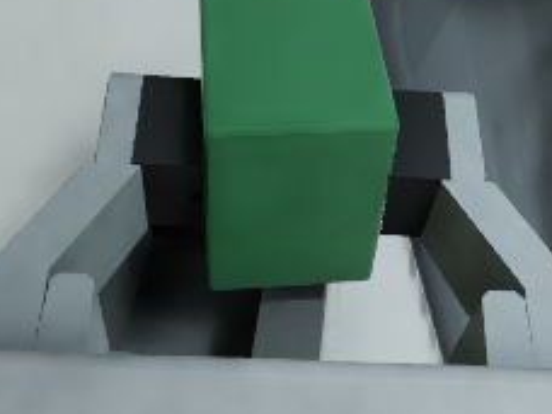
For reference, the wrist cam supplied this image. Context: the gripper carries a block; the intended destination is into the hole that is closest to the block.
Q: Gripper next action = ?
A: Tilt the block's tail end 3.0° left, pivoting on its leading end. Turn it 12.5° clockwise, as seen from its tail end. Shift the block 17 mm left and 1 mm toward the camera. Then slide it straight in.
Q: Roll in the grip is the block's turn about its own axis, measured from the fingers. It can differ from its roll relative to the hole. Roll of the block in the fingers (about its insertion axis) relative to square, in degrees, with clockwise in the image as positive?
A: -6.0°
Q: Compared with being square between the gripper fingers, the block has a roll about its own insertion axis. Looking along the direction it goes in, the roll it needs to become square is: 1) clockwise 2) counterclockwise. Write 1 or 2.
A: 1
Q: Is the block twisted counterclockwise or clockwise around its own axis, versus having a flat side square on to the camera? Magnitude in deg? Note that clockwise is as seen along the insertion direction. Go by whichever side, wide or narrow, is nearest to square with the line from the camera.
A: Counterclockwise, 7.7°
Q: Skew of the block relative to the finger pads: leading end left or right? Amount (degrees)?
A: Right, 1.3°
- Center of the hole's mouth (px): (190, 256)
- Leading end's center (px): (280, 194)
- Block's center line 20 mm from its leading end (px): (285, 113)
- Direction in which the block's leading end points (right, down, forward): [-0.07, 0.72, 0.69]
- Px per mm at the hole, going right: 5.6
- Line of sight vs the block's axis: 39.1°
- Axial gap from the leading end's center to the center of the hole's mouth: 14 mm
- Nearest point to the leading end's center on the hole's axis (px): (183, 208)
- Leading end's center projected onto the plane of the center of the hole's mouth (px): (282, 242)
